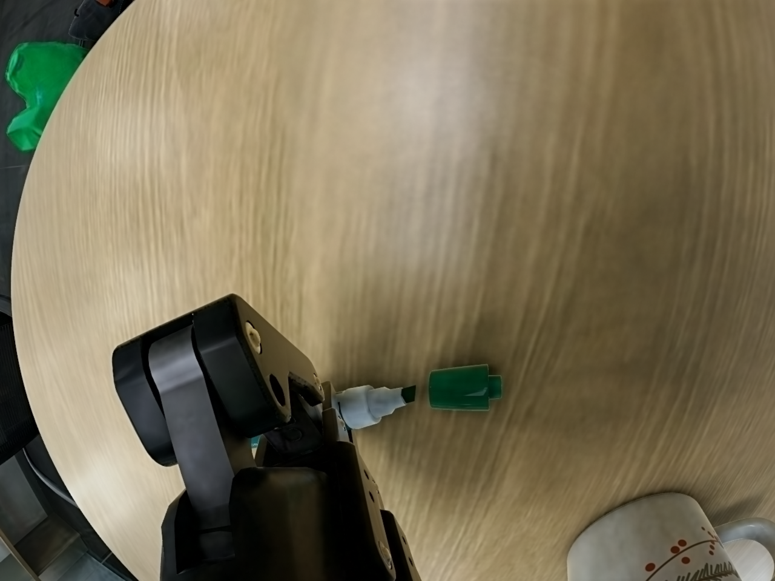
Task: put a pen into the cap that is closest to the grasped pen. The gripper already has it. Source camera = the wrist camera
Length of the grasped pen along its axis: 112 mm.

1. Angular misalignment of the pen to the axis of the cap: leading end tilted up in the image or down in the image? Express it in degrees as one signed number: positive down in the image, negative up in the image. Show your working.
Leading end at (417, 390)
30 mm back along its center line: (349, 407)
If it were straight, that would be at (344, 390)
The difference has a component of 17.2 px down in the image
At about 2.41 px/mm, that's 17.2 / 2.41 = 7.1 mm
Its tail end leans asin(7.1 / 30) = 14° that way, so its leading end points up in the image
So: -14
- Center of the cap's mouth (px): (431, 389)
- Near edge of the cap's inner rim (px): (428, 389)
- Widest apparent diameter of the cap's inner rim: 33 px
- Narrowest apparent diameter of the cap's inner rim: 5 px
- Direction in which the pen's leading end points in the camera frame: [0.91, -0.32, -0.27]
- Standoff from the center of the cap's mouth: 4.3 mm
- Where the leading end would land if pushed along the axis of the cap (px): (428, 390)
